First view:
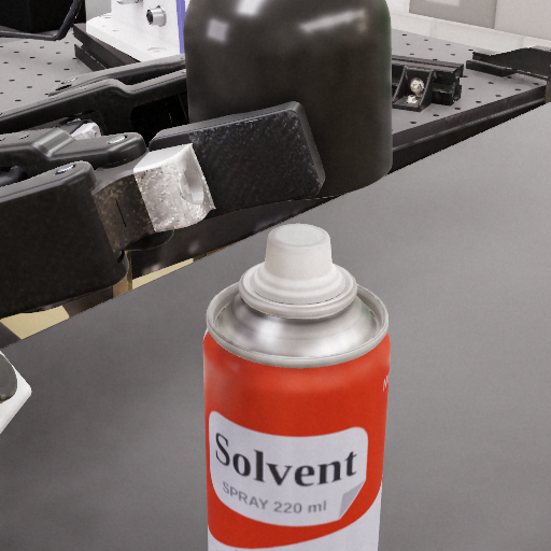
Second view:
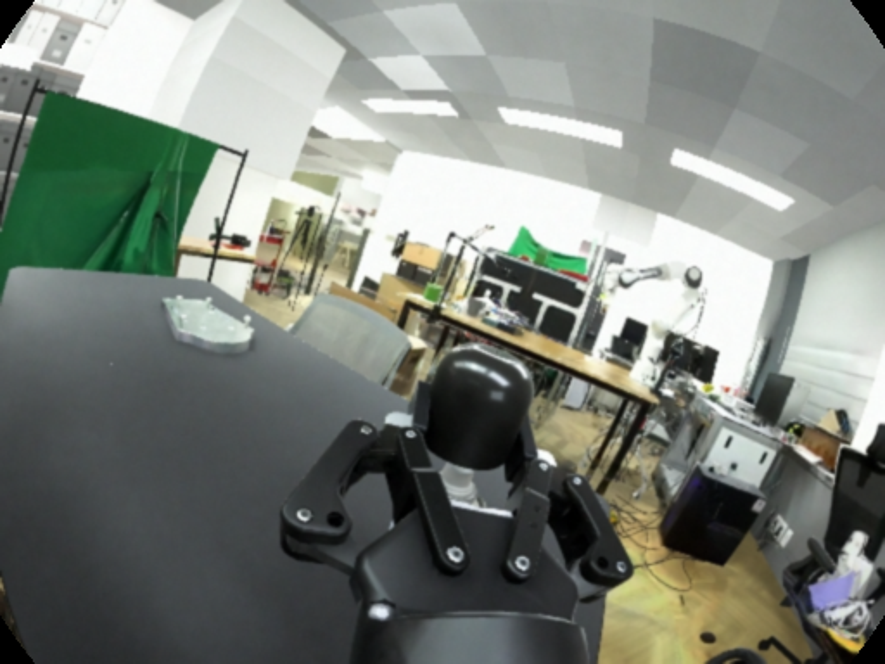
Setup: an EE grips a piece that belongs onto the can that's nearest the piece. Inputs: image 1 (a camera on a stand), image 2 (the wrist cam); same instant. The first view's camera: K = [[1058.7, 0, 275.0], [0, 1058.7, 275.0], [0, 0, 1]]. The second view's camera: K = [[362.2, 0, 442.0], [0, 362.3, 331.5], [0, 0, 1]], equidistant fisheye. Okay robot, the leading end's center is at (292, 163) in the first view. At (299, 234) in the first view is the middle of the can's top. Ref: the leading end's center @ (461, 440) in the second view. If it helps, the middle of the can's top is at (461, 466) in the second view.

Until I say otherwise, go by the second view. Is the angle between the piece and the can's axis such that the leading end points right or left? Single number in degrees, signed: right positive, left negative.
-1
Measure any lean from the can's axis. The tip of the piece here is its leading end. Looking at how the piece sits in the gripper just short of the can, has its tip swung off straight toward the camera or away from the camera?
Its tip has swung 3° away from the camera.
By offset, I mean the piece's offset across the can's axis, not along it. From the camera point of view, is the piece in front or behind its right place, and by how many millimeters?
In front, 5.1 mm
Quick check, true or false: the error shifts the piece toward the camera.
True
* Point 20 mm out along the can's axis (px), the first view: (300, 163)
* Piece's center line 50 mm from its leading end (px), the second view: (495, 358)
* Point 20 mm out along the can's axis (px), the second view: (473, 436)
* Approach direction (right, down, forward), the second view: [-0.32, 0.93, 0.17]
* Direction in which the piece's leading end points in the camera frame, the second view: [-0.32, 0.92, 0.22]
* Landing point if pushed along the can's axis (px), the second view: (450, 466)
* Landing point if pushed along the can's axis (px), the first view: (291, 223)
